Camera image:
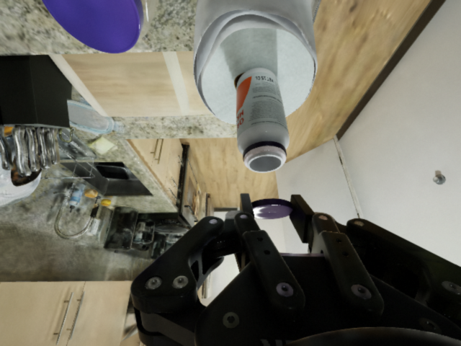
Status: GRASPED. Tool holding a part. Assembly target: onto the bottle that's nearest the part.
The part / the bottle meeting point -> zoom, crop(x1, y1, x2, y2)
crop(220, 120, 320, 220)
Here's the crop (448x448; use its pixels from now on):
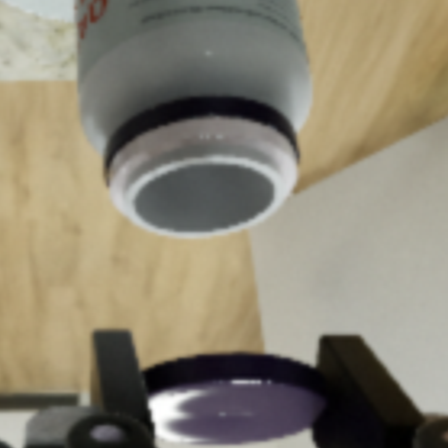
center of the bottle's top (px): (203, 201)
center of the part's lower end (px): (223, 390)
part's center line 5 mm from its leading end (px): (225, 416)
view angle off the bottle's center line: 60 degrees
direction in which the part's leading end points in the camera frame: [0.02, -0.87, 0.50]
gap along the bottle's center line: 36.7 mm
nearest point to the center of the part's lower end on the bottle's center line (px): (222, 376)
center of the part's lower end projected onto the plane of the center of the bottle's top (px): (205, 220)

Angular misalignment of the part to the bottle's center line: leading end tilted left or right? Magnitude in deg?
1 degree right

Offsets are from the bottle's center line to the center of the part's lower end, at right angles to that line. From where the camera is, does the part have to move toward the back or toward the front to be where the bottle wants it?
front
